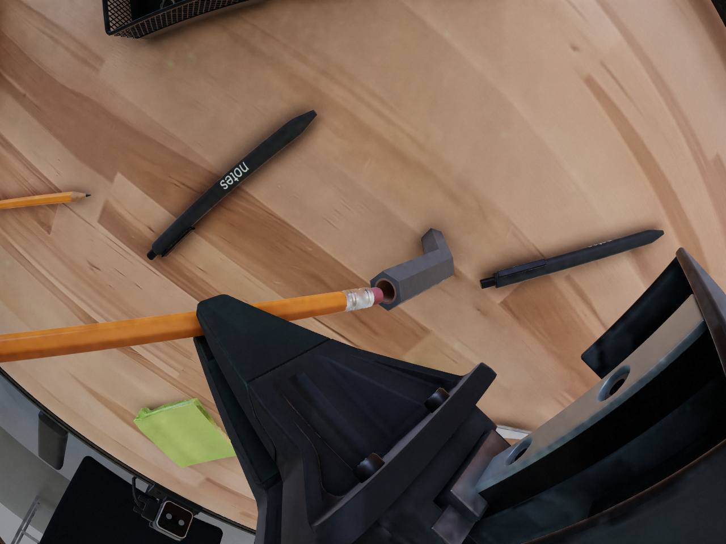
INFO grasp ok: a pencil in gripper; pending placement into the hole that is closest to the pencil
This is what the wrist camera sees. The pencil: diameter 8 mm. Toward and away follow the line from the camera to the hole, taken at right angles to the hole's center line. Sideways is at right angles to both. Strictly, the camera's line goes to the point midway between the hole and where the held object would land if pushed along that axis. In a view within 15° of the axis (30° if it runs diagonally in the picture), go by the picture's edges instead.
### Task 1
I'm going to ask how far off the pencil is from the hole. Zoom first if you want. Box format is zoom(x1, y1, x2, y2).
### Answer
zoom(320, 250, 430, 360)
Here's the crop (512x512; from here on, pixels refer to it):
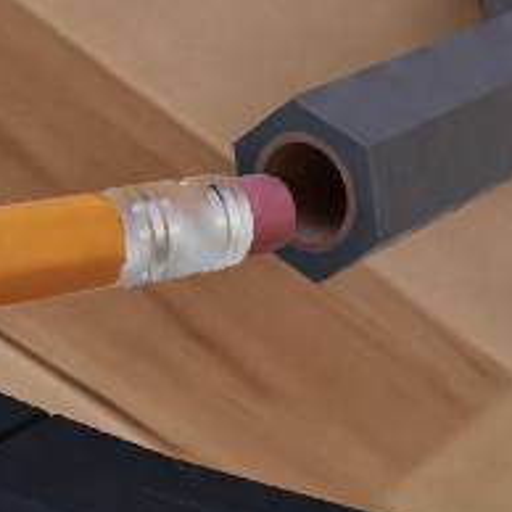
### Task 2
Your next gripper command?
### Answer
Tilt the pencil's tail end 11.7° toward the bottom of the picture and 7.5° to the near side, pivoting on its leading end. Then guide it straight in.
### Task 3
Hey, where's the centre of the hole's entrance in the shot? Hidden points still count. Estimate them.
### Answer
(303, 192)
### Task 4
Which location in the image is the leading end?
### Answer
(274, 211)
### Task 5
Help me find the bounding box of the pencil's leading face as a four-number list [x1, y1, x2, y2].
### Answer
[248, 172, 300, 250]
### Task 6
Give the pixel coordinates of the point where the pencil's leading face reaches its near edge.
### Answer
(297, 199)
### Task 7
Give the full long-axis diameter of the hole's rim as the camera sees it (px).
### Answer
106 px
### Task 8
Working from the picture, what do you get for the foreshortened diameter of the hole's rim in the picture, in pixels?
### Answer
80 px
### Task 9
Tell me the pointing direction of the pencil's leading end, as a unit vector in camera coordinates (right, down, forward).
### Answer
[0.78, -0.09, 0.62]
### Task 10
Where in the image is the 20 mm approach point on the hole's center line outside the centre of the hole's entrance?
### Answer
(154, 260)
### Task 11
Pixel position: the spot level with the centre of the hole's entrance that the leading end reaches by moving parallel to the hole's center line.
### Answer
(306, 196)
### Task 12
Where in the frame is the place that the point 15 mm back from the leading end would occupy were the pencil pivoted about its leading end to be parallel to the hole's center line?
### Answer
(159, 264)
